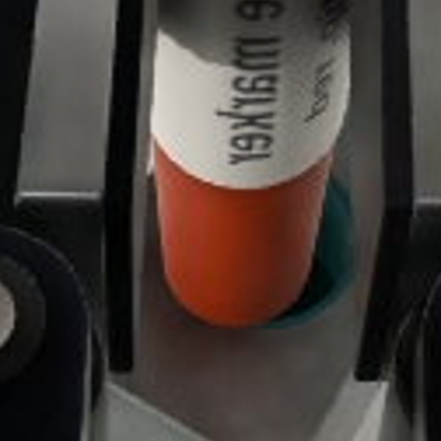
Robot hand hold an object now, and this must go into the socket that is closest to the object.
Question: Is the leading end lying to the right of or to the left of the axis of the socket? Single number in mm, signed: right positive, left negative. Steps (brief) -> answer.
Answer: Leading end at (237, 257), socket at (264, 235)
Gap along the axis ≈ 1.6 mm
Pushed straight in, it lands at (236, 263)
Its miss has a component of 26.1 px left
Scale that way ≈ 9.38 px/mm
Offset = 26.1 / 9.38 = 2.8 mm
Final answer: -2.8

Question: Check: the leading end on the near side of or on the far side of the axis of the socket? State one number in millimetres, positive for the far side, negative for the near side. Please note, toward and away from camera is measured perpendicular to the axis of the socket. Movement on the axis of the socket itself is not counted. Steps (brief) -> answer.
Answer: Leading end at (237, 257), socket at (264, 235)
Gap along the axis ≈ 1.6 mm
Pushed straight in, it lands at (236, 263)
Its miss has a component of 29.9 px to the near side
Scale that way ≈ 8.93 px/mm
Offset = 29.9 / 8.93 = 3.3 mm
Final answer: -3.3

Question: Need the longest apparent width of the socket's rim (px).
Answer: 175

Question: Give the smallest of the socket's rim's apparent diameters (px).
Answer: 164

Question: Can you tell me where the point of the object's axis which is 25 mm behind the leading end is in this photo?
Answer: (242, 150)

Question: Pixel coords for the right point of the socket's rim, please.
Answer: (352, 241)

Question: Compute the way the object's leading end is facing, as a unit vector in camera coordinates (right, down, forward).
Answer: [-0.06, 0.61, 0.79]

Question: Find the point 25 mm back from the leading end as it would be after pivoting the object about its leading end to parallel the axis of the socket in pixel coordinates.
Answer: (242, 151)

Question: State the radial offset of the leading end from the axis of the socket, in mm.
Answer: 4.4
